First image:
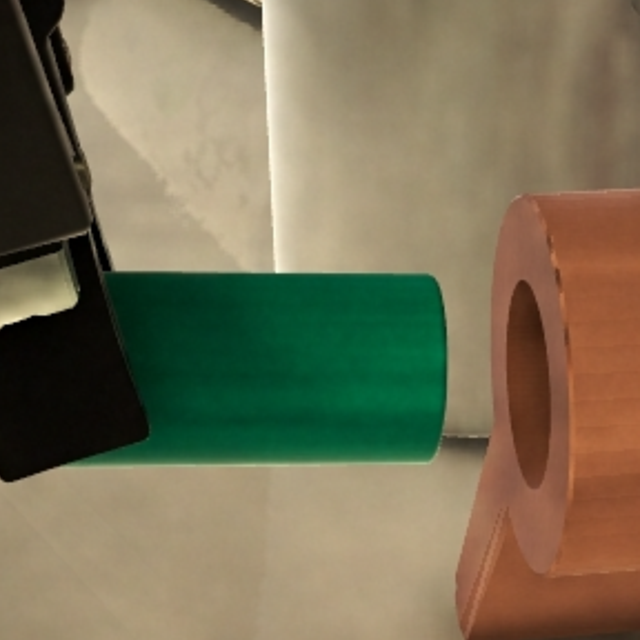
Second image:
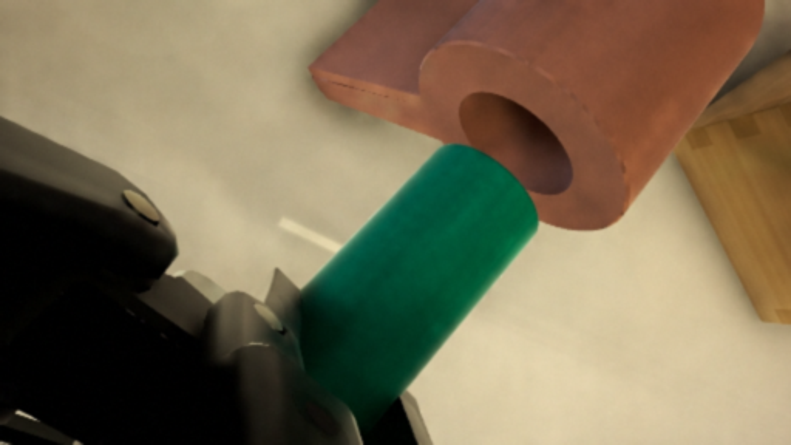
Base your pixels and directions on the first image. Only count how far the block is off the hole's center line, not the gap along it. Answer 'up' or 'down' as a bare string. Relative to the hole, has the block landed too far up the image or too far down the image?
up
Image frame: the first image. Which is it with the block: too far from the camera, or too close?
Too close to the camera, 2.9 mm.
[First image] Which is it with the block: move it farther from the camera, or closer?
Move it farther from the camera, 2.9 mm.
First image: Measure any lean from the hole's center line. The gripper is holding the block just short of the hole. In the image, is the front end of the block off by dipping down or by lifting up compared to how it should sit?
down
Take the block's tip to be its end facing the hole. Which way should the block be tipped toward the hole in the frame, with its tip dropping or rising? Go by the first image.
rising
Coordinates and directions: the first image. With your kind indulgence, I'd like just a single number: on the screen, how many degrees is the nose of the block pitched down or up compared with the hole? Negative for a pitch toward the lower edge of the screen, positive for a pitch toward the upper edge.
-3.6°
